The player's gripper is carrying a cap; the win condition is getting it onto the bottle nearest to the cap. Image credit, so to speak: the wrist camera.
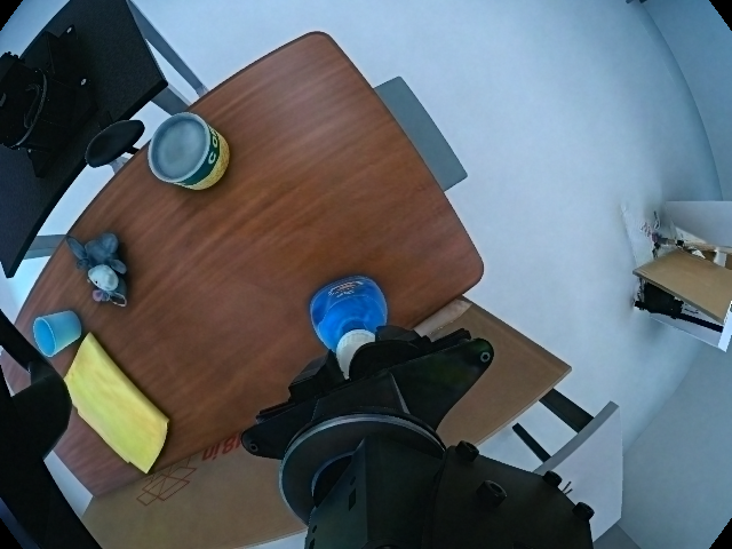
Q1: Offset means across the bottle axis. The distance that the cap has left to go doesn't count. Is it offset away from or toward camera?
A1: Toward
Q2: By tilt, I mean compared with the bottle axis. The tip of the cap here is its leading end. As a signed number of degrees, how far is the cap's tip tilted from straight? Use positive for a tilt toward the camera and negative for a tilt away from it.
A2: -12°
